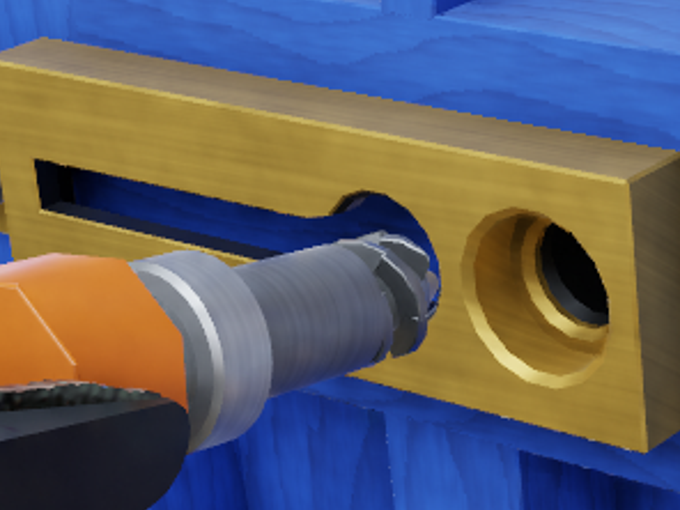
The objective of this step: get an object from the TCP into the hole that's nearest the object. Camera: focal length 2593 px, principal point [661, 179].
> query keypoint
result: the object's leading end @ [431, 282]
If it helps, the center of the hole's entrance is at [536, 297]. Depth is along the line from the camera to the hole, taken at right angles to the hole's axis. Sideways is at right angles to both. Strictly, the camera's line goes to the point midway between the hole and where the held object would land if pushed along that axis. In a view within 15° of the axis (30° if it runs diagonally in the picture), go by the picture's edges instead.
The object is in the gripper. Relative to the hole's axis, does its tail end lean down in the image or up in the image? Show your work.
Leading end at [431, 282]
30 mm back along its center line: [213, 343]
If it were straight, that would be at [209, 398]
The difference has a component of 46.3 px up in the image
At about 11.47 px/mm, that's 46.3 / 11.47 = 4.0 mm
Its tail end leans asin(4.0 / 30) = 8° that way, so its leading end points down in the image
So: Up
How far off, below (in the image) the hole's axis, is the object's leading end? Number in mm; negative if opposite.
-6.3
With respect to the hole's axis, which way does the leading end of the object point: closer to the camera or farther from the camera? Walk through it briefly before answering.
If it were straight, the object would be seen about 47° from end-on
It's seen about 41° from end-on
Its tail end leans 47 - 41 = 6° closer to the camera, so its leading end points farther from the camera
So: Farther
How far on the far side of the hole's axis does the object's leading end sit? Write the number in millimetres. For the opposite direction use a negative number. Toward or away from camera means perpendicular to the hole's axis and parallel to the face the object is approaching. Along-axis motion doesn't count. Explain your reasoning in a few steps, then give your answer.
Leading end at [431, 282], hole at [536, 297]
Gap along the axis ≈ 18.2 mm
Pushed straight in, it lands at [547, 221]
Its miss has a component of 45.7 px closer to the camera
Scale that way ≈ 6.99 px/mm
Offset = 45.7 / 6.99 = 6.5 mm
So: -6.5
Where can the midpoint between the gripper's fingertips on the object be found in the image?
[90, 387]
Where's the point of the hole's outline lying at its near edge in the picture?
[592, 267]
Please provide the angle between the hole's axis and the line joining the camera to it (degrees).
45°
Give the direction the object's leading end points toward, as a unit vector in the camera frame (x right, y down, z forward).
[0.56, -0.14, 0.82]
